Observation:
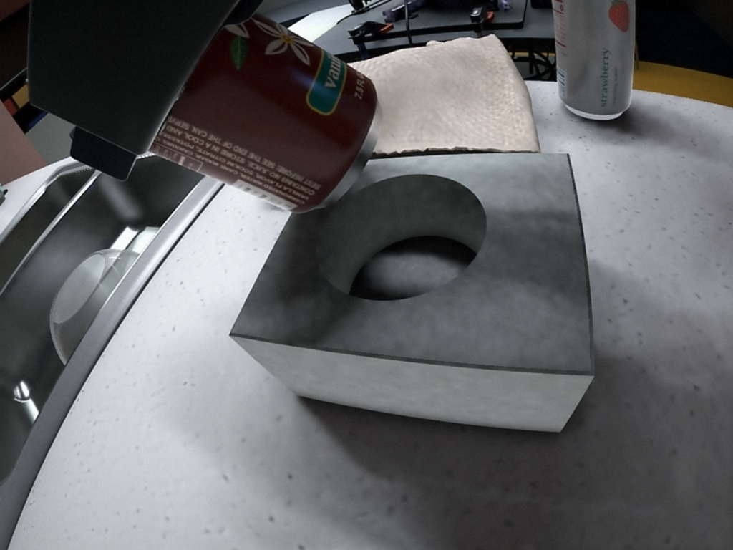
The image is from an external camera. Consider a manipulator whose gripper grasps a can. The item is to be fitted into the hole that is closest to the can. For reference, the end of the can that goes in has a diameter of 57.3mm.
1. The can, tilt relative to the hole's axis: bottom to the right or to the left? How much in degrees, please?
35.8° right
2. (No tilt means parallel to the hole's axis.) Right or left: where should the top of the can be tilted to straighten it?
right
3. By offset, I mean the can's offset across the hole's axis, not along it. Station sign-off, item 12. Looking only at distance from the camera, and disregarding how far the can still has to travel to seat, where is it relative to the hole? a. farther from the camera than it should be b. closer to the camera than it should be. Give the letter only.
a
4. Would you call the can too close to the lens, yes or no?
No
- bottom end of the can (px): (344, 152)
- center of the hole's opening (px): (398, 227)
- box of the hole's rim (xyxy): [316, 174, 486, 300]
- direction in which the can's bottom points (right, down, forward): [0.78, 0.31, 0.54]
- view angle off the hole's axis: 47.5°
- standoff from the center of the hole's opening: 15.8 mm
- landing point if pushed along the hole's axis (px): (356, 184)
